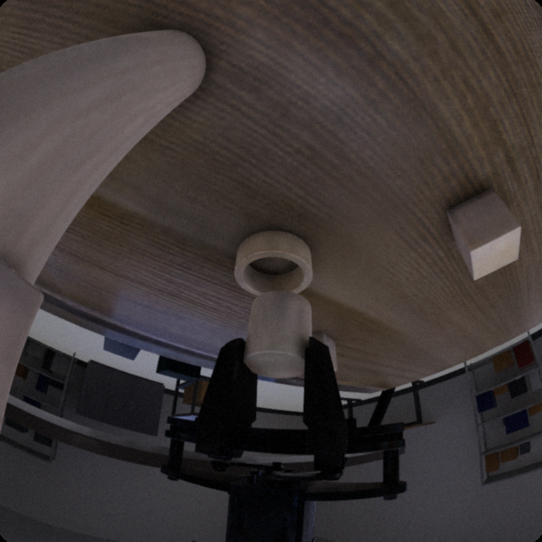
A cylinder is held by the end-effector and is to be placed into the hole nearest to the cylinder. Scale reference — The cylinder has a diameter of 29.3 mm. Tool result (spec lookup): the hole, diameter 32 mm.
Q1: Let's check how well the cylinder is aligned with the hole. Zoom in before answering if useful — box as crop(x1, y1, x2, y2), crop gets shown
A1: crop(200, 200, 390, 390)
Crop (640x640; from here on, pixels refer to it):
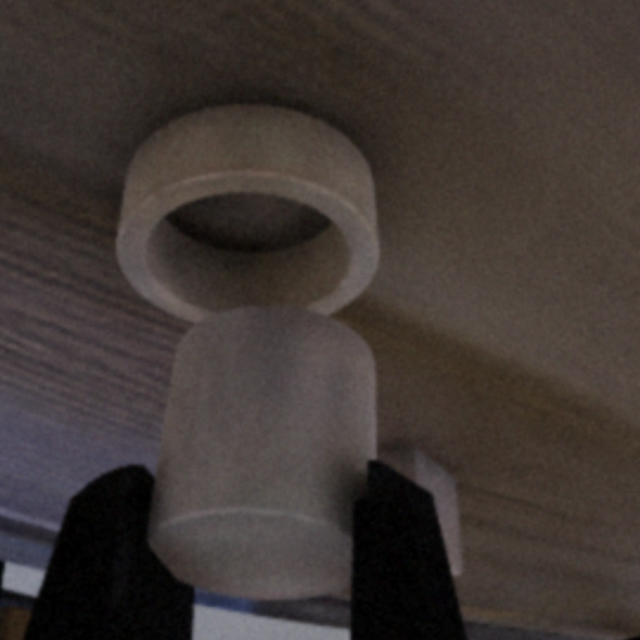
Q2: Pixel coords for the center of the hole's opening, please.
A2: (247, 262)
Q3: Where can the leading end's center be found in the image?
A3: (275, 367)
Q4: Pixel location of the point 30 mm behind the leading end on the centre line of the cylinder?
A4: (259, 556)
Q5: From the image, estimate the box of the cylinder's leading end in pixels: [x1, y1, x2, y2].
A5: [176, 303, 375, 420]
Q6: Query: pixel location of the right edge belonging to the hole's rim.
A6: (350, 265)
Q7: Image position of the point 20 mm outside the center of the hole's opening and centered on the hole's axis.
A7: (243, 372)
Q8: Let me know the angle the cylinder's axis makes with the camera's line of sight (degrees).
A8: 54°
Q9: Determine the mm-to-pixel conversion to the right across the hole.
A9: 6.3
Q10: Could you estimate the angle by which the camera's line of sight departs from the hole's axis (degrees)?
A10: 53°
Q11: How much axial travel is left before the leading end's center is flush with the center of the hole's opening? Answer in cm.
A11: 1.90 cm
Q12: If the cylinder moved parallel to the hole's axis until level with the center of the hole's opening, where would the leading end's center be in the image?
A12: (276, 263)
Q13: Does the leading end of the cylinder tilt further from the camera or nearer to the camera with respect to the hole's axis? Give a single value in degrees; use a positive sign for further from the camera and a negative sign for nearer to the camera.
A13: 6
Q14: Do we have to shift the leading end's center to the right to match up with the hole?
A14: no
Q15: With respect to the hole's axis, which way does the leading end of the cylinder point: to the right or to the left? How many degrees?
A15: right, 3°
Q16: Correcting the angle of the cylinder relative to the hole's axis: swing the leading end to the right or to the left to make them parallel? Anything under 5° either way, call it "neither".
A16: neither
